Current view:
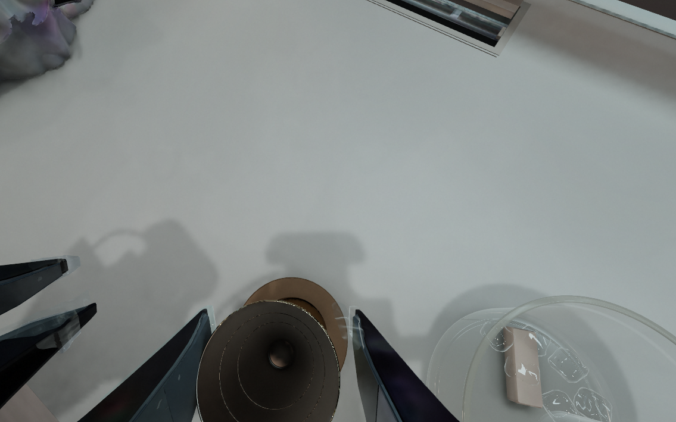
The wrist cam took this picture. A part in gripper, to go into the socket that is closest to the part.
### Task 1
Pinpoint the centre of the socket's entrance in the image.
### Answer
(290, 336)

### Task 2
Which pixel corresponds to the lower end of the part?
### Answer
(290, 337)

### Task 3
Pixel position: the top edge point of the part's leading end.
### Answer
(291, 298)

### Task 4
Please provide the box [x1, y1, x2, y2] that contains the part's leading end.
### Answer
[253, 298, 327, 380]

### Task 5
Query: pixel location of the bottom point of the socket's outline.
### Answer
(289, 379)

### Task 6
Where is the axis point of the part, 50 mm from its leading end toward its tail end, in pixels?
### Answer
(285, 346)

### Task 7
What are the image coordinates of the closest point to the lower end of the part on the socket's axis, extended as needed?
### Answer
(290, 336)

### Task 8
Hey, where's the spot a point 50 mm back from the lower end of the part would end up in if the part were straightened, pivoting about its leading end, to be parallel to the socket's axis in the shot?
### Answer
(284, 346)

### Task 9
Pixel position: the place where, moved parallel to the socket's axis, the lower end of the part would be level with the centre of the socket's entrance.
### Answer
(290, 337)

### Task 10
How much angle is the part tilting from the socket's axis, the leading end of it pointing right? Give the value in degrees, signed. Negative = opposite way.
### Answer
-1

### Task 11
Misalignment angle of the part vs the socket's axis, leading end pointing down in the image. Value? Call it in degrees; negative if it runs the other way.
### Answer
0

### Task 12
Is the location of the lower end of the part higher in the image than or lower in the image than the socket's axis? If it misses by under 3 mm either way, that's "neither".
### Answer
neither

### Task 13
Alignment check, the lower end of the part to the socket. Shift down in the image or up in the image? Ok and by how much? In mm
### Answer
Up, 0.8 mm
